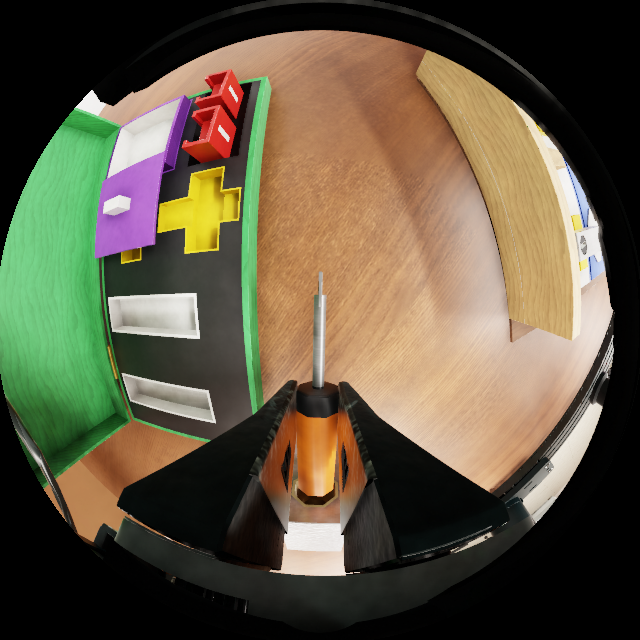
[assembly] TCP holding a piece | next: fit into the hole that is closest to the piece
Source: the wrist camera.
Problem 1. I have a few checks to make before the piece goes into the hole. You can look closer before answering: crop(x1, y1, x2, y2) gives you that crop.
crop(240, 380, 410, 550)
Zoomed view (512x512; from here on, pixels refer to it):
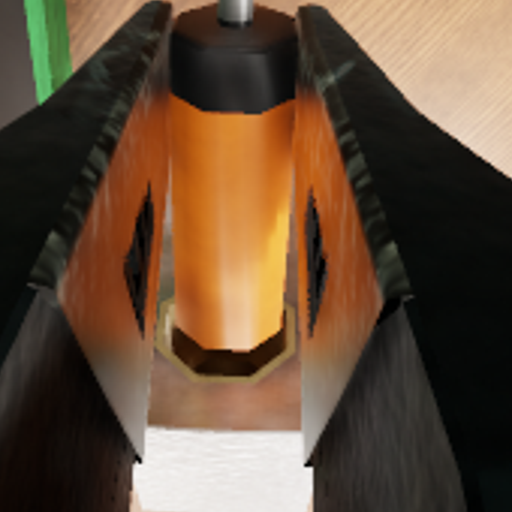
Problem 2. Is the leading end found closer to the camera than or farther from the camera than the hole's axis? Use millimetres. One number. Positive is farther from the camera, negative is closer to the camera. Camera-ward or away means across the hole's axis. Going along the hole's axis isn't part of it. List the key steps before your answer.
Leading end at (228, 317), hole at (226, 328)
Gap along the axis ≈ 2.4 mm
Pushed straight in, it lands at (228, 324)
Its miss has a component of 3.7 px farther from the camera
Scale that way ≈ 4.18 px/mm
Offset = 3.7 / 4.18 = 0.9 mm
So: 0.9
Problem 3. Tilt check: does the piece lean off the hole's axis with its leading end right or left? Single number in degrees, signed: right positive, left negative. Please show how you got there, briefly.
Leading end at (228, 317)
50 mm back along its center line: (234, 84)
If it were straight, that would be at (230, 110)
The difference has a component of 3.4 px right
At about 7.08 px/mm, that's 3.4 / 7.08 = 0.5 mm
Its tail end leans asin(0.5 / 50) = 1° that way, so its leading end points left
So: -1
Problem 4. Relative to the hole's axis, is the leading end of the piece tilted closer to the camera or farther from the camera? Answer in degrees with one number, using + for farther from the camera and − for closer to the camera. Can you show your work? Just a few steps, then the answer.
If it were straight, the piece would be seen about 35° from end-on
It's seen about 43° from end-on
Its tail end leans 43 - 35 = 8° farther from the camera, so its leading end points closer to the camera
So: -8
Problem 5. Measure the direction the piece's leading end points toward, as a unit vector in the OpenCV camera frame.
[-0.02, 1.00, 0.07]
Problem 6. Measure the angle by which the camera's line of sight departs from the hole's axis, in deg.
34
